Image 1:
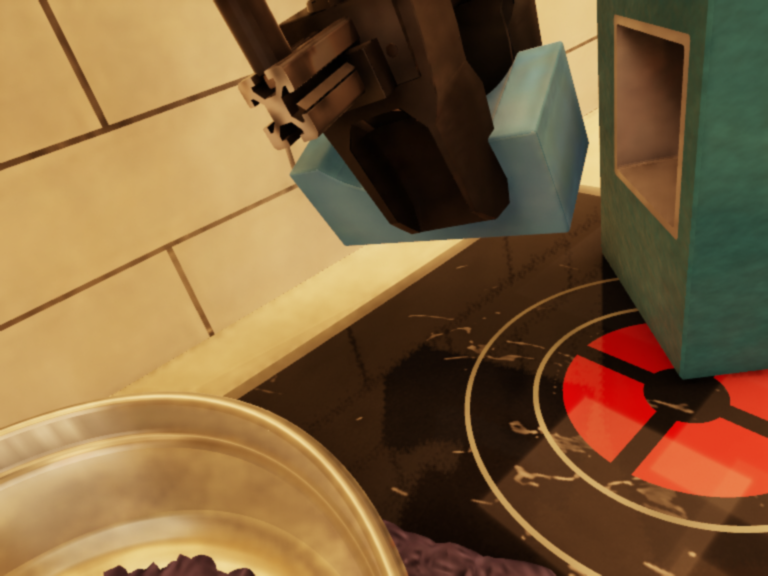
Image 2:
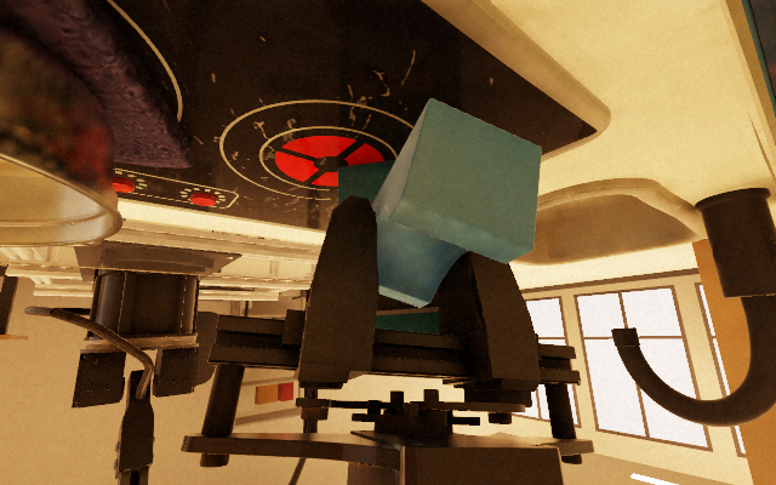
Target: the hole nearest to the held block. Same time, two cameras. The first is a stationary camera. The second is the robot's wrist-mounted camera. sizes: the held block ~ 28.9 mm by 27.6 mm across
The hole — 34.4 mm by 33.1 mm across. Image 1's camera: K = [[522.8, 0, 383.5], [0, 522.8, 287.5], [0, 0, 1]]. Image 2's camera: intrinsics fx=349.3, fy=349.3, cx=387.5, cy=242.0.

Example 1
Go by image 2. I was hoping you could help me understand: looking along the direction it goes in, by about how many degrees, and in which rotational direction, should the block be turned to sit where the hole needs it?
19° counterclockwise
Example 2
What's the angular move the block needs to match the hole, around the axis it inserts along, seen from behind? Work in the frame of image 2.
19 degrees counterclockwise
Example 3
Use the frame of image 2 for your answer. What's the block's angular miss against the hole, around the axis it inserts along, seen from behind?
19 degrees clockwise
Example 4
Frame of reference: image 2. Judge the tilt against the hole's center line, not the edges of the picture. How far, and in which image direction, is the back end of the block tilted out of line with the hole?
25° to the right
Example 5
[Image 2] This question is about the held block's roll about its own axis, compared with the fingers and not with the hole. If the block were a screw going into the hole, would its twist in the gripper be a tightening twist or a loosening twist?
It would be a tightening twist of 12 degrees.
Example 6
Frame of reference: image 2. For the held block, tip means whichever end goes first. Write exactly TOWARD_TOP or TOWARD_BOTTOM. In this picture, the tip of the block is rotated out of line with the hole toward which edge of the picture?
TOWARD_BOTTOM
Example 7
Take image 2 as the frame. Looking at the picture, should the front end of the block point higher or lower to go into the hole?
higher
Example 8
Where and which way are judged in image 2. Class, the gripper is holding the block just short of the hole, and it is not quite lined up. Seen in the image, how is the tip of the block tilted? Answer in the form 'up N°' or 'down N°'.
down 8°
